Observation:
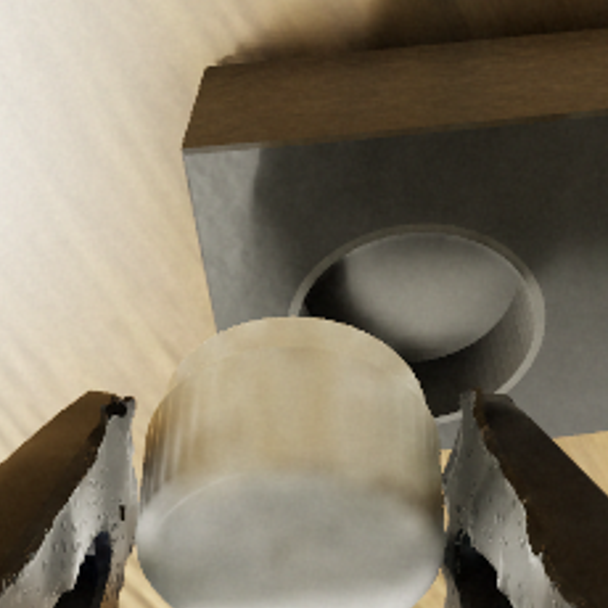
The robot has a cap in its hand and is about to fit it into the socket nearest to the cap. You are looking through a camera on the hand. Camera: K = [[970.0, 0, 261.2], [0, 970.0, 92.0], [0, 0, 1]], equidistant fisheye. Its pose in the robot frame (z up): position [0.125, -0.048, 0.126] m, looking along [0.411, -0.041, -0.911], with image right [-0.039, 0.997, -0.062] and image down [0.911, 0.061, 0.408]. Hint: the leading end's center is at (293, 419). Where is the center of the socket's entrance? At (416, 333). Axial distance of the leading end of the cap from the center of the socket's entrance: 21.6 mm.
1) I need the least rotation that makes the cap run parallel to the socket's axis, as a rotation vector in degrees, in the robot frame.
[1, 1, 0]

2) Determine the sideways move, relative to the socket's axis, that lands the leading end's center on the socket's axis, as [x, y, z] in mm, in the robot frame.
[3.9, 15.6, 0.0]

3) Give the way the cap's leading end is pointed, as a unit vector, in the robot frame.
[0.02, -0.02, -1.00]

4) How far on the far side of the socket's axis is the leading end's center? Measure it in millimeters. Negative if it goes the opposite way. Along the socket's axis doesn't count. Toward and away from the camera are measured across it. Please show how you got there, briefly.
Leading end at (293, 419), socket at (416, 333)
Gap along the axis ≈ 21.6 mm
Pushed straight in, it lands at (299, 303)
Its miss has a component of 35.0 px toward the camera
Scale that way ≈ 6.1 px/mm
Offset = 35.0 / 6.1 = 5.7 mm
=> -5.7
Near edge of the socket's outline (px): (417, 232)
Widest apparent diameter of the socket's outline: 240 px
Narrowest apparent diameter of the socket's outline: 185 px
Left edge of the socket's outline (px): (296, 338)
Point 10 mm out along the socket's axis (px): (422, 383)
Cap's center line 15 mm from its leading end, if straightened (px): (287, 521)
